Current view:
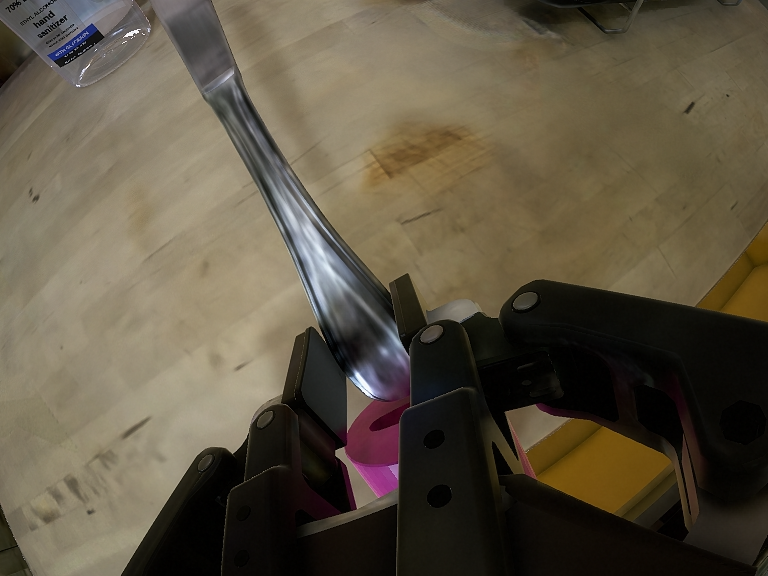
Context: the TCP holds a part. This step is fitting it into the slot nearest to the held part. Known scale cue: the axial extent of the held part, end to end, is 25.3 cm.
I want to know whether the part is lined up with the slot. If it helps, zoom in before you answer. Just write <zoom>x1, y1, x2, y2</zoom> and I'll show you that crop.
<zoom>180, 110, 550, 480</zoom>
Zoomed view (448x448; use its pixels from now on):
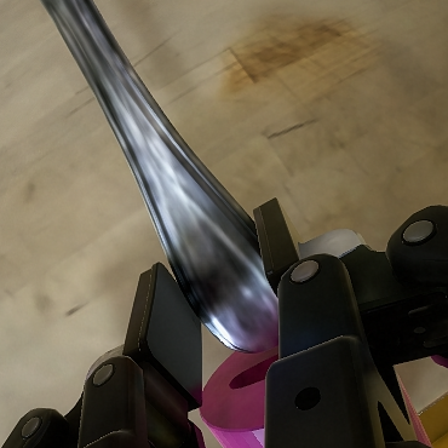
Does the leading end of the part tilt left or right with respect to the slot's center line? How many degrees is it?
right, 1°
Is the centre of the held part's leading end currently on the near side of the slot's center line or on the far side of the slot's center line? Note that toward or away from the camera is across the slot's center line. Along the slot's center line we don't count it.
far side
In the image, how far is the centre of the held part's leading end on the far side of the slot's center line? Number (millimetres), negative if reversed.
6
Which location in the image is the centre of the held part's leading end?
(275, 346)
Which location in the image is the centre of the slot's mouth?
(281, 361)
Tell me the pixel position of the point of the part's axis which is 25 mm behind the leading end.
(228, 272)
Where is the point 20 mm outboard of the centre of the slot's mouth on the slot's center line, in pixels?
(245, 301)
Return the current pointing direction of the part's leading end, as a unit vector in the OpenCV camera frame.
[0.50, 0.85, 0.15]
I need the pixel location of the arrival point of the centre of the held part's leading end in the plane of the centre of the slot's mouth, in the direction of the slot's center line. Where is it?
(278, 352)
